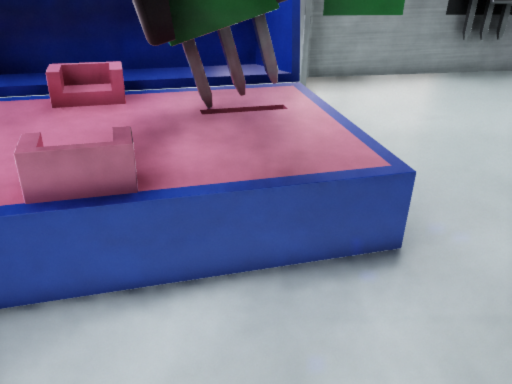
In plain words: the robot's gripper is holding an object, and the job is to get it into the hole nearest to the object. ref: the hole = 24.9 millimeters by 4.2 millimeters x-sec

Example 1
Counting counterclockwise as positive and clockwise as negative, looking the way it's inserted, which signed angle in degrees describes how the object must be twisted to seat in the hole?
-2°

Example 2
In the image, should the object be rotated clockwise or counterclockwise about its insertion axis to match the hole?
clockwise

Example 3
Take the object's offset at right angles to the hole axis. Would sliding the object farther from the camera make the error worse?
Yes

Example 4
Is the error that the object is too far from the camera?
Yes

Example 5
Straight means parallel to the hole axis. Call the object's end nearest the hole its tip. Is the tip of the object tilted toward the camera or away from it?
away

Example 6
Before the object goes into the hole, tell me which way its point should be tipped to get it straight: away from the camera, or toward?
Toward

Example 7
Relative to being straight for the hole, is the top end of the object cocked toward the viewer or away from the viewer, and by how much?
Toward the viewer, 4°

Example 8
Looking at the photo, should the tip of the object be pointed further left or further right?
It should be pointed further left.

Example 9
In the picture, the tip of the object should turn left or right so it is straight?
left
